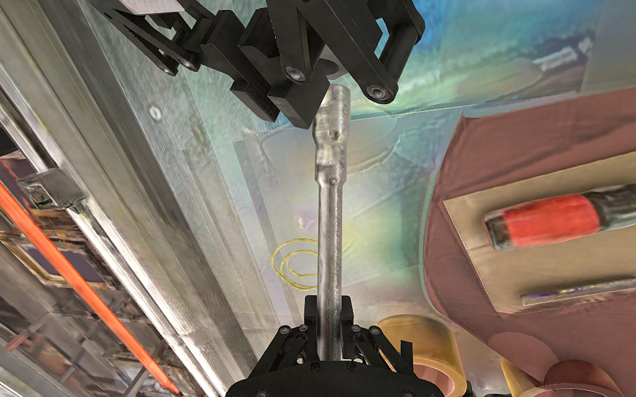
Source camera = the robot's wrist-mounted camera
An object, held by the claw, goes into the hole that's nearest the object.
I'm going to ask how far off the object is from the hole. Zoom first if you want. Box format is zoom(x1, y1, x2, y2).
zoom(190, 20, 430, 260)
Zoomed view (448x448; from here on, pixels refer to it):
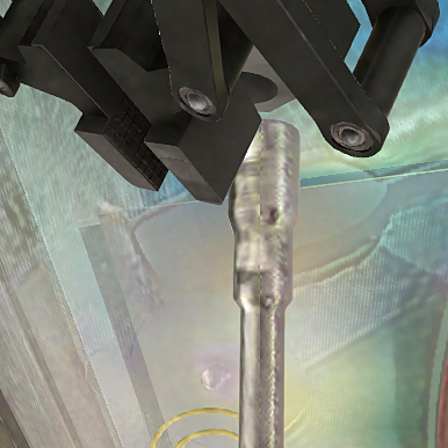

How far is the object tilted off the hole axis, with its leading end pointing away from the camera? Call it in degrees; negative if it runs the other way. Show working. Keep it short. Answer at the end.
If it were straight, the object would be seen about 71° from end-on
It's seen about 65° from end-on
Its back end leans 71 - 65 = 6° closer to the camera, so its leading end points farther from the camera
=> 6

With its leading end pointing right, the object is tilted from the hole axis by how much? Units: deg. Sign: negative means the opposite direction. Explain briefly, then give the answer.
Leading end at (264, 135)
50 mm back along its center line: (262, 281)
If it were straight, that would be at (253, 282)
The difference has a component of 8.7 px right
At about 2.95 px/mm, that's 8.7 / 2.95 = 2.9 mm
Its back end leans asin(2.9 / 50) = 3° that way, so its leading end points left
=> -3
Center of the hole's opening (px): (241, 88)
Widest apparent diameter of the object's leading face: 71 px
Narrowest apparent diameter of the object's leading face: 33 px
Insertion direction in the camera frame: [0.07, -1.00, -0.06]
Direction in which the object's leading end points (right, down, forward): [0.01, -1.00, 0.06]
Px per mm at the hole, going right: 2.9
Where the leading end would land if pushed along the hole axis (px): (268, 88)
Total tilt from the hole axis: 8°
